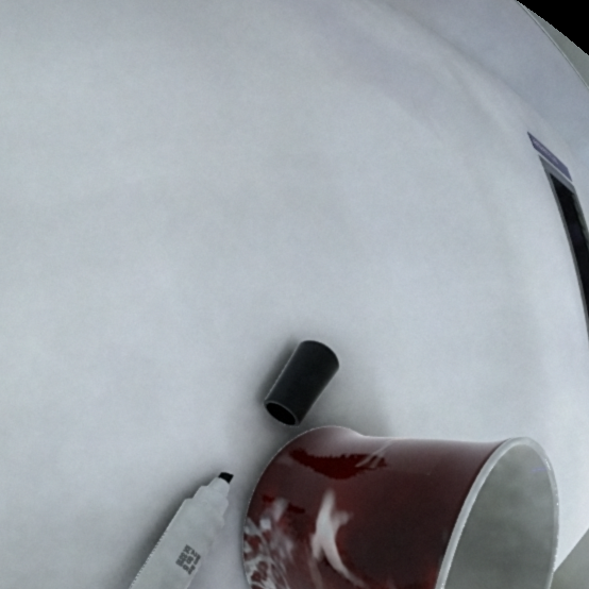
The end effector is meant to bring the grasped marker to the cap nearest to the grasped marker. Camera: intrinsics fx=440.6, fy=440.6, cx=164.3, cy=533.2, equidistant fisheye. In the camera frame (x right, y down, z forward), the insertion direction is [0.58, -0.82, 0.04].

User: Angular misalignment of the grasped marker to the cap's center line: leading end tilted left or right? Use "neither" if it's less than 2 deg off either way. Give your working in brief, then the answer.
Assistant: Leading end at [229, 472]
30 mm back along its center line: [190, 537]
If it were straight, that would be at [183, 538]
The difference has a component of 5.3 px right
At about 2.79 px/mm, that's 5.3 / 2.79 = 1.9 mm
Its back end leans asin(1.9 / 30) = 4° that way, so its leading end points left
So: Left

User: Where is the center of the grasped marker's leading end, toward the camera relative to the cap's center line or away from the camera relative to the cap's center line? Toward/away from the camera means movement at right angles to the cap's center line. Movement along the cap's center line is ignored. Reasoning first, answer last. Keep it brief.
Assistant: Leading end at [229, 472], cap at [281, 413]
Gap along the axis ≈ 30.1 mm
Pushed straight in, it lands at [271, 412]
Its miss has a component of 4.5 px away from the camera
Scale that way ≈ 1.02 px/mm
Offset = 4.5 / 1.02 = 4.4 mm
So: Away

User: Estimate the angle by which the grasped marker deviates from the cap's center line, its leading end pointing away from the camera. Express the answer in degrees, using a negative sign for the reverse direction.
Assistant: 15

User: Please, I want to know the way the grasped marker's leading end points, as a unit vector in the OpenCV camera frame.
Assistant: [0.51, -0.80, 0.31]

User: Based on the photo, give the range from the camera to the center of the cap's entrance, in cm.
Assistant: 17.2 cm
